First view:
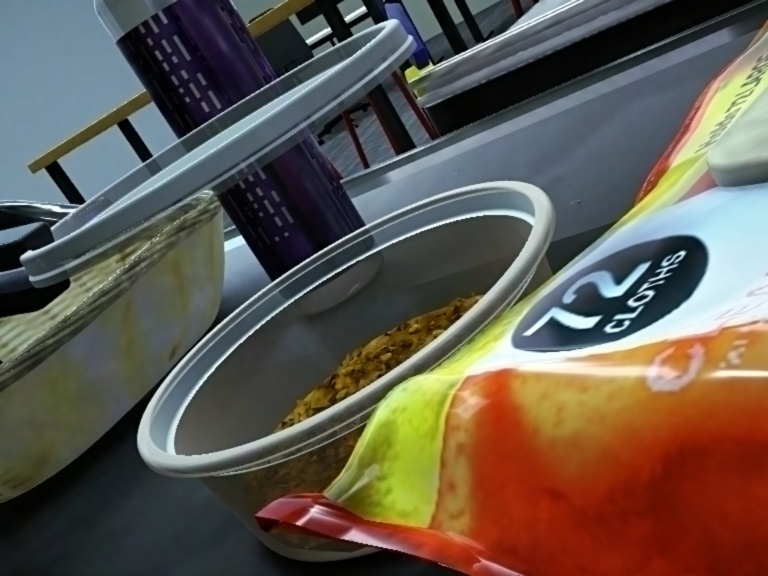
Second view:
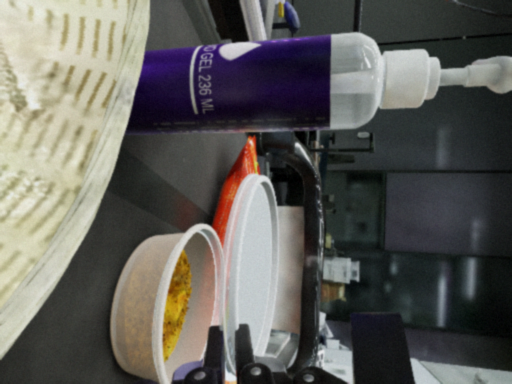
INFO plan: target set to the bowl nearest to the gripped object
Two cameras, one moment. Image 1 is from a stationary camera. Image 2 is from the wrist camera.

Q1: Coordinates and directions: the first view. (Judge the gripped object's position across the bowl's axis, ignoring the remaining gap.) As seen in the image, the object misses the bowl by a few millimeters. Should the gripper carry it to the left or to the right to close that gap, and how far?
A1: To the right, 3.5 mm

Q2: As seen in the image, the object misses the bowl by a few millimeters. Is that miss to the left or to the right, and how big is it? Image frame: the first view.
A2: To the left, 3.5 mm

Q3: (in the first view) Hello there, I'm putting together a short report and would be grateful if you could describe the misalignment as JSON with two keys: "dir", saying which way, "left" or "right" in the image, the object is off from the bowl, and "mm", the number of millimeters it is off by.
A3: {"dir": "left", "mm": 3.5}

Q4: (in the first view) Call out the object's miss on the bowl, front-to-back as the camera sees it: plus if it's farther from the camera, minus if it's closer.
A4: +37.7 mm

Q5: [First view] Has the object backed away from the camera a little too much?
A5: Yes
